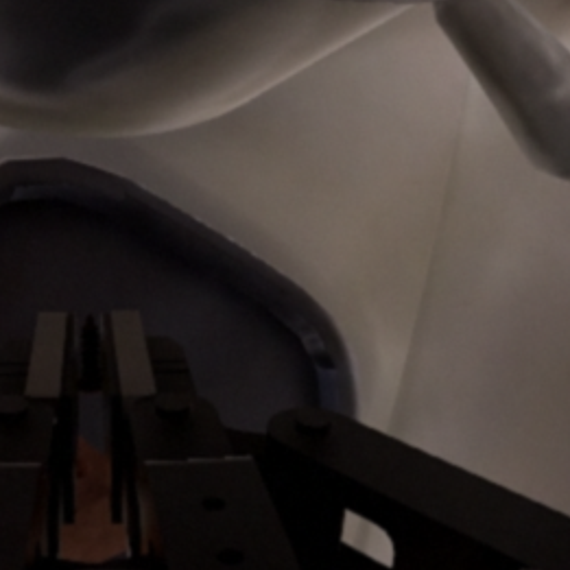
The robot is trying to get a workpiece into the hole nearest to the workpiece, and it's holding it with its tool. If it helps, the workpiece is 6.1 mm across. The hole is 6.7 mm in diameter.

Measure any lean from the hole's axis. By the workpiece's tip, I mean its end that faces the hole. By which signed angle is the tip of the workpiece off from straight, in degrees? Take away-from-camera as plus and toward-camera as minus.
-15°

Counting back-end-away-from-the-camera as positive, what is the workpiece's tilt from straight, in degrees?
15 degrees

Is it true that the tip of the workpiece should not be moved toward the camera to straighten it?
Yes

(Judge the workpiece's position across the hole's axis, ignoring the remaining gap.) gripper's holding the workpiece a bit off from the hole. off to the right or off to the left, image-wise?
to the right

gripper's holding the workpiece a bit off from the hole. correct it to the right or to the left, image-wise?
to the left

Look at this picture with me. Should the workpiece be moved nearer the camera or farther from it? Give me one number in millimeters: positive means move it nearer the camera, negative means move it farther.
+3 mm
